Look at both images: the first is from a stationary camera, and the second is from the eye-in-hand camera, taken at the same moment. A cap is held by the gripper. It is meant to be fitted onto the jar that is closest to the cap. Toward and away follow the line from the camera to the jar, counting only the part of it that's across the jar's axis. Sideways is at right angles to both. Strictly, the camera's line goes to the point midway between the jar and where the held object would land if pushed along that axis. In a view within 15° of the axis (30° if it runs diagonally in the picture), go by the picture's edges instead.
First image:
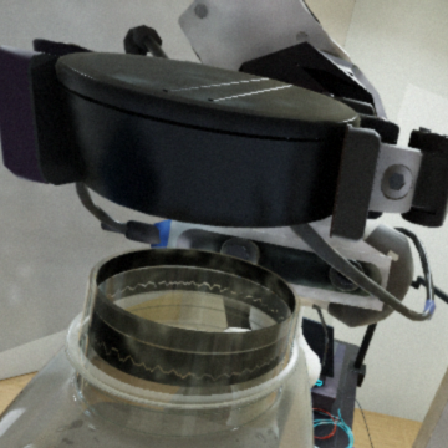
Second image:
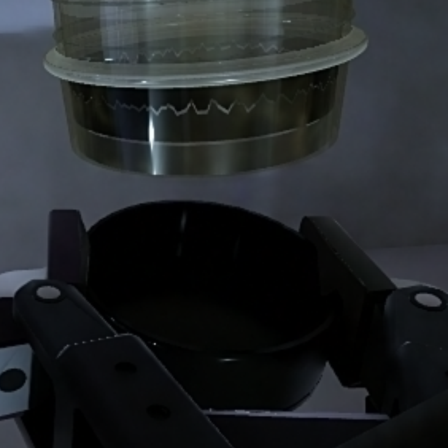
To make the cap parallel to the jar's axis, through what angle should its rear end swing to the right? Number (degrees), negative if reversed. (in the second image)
9
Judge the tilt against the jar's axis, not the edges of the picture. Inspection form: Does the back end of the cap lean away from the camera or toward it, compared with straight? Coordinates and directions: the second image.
The back end leans 8° away from the camera.
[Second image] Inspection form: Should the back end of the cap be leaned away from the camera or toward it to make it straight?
The back end should be leaned 8° toward the camera.
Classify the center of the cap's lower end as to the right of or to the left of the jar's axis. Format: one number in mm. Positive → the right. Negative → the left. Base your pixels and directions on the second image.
0.8
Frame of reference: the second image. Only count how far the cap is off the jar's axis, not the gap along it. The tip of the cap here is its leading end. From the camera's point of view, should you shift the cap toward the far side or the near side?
The near side
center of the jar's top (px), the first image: (207, 284)
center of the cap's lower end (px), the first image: (228, 178)
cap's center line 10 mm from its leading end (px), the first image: (228, 132)
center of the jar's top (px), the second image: (199, 133)
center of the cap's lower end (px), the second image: (205, 265)
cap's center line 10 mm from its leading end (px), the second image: (199, 303)
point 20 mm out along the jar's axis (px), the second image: (201, 230)
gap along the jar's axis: 29.0 mm
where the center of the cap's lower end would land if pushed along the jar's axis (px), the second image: (203, 129)
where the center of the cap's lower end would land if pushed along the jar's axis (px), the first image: (208, 289)
